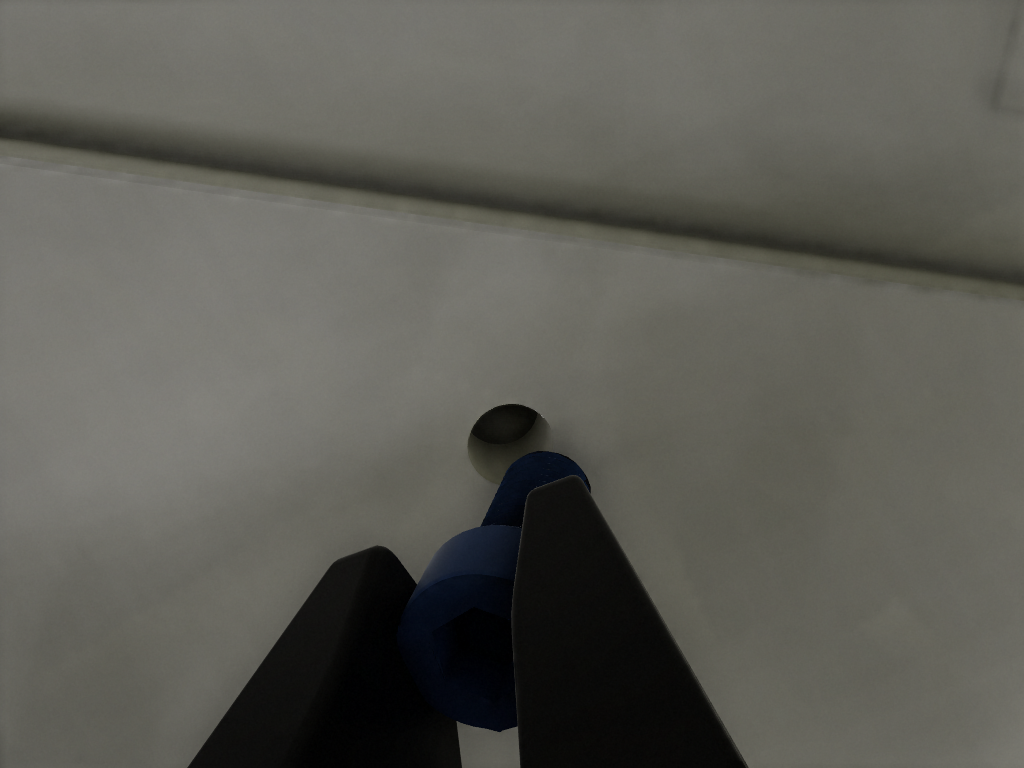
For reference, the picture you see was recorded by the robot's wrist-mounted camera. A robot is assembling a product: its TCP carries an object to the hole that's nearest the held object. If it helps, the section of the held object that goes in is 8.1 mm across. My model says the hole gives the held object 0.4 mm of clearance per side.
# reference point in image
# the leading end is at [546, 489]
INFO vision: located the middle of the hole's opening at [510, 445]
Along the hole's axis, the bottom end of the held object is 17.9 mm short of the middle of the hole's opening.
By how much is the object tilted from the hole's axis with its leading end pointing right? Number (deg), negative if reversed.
16

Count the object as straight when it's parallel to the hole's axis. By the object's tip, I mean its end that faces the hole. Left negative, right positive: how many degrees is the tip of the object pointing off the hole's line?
16°

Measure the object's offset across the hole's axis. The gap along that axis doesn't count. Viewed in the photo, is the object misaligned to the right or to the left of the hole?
Right

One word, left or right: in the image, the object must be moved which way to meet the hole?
left

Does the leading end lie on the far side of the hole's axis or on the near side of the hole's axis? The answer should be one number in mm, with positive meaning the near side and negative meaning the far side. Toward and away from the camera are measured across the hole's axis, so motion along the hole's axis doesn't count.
1

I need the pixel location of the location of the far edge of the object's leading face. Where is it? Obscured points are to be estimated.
[559, 529]

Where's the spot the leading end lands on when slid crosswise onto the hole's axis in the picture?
[529, 508]

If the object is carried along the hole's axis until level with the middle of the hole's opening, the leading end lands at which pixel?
[526, 429]

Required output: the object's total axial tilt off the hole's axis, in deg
16°
